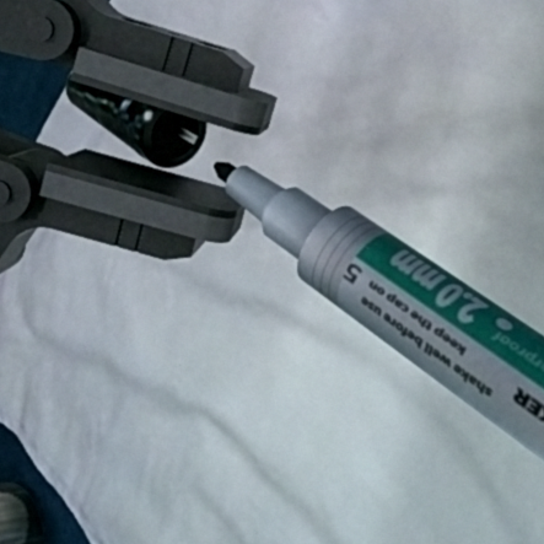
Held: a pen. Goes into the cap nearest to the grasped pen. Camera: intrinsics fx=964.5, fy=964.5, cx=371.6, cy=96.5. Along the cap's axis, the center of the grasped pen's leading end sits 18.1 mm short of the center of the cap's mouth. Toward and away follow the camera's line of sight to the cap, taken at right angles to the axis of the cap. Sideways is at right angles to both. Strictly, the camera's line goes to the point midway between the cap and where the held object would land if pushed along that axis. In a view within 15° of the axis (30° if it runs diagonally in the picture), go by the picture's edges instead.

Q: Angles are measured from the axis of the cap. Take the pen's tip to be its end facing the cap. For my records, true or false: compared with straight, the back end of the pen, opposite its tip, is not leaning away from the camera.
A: False

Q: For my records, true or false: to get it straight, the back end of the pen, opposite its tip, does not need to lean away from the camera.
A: True

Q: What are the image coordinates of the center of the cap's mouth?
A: [175, 132]

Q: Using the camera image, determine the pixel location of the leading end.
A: [216, 164]

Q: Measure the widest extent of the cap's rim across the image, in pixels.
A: 54 px

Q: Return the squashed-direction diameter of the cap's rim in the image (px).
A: 44 px

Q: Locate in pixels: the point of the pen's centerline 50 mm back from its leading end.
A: [403, 296]

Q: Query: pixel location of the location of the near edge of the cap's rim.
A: [155, 121]

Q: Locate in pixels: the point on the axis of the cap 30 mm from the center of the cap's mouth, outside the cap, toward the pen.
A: [253, 175]

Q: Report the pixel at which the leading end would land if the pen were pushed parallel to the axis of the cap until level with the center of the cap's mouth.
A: [171, 139]

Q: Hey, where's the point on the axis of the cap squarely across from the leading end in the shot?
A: [220, 157]

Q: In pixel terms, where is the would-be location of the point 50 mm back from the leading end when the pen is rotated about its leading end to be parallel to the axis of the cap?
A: [377, 255]

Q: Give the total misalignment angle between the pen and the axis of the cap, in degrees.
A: 17°
